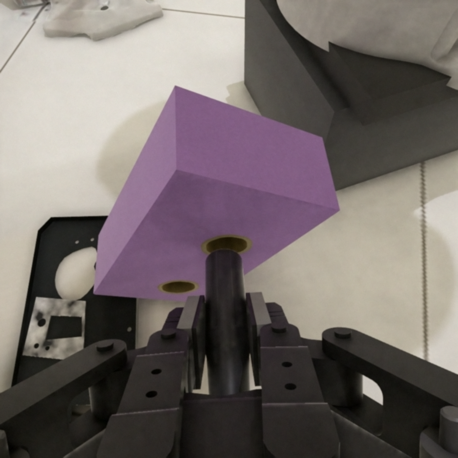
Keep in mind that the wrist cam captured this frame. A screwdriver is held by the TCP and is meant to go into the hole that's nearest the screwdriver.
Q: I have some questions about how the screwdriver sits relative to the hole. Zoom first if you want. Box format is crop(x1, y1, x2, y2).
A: crop(70, 190, 300, 420)
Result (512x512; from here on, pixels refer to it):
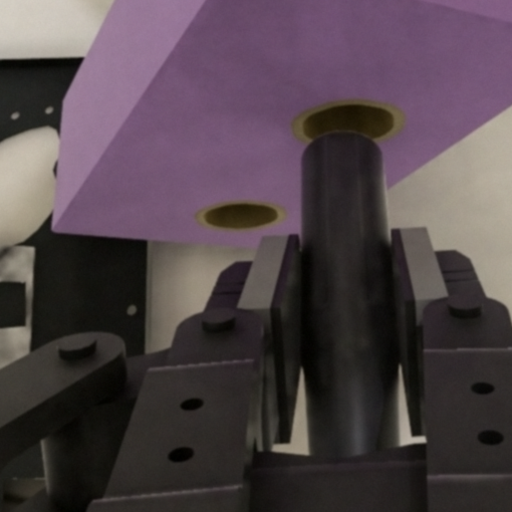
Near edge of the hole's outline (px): [347, 104]
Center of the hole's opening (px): [348, 125]
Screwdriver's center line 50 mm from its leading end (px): [351, 370]
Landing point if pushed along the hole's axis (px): [340, 126]

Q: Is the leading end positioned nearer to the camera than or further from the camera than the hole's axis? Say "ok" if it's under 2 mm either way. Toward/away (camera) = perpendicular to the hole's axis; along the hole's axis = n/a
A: ok
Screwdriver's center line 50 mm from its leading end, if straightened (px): [360, 392]
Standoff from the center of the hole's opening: 6 mm

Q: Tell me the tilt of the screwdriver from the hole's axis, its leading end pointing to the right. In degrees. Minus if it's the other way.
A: 1.4
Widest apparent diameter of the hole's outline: 92 px
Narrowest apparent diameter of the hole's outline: 39 px

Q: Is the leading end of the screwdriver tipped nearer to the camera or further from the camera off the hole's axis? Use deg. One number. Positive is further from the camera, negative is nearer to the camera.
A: 15.9

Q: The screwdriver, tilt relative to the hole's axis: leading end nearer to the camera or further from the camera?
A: Further
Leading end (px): [341, 149]
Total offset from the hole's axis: 2 mm
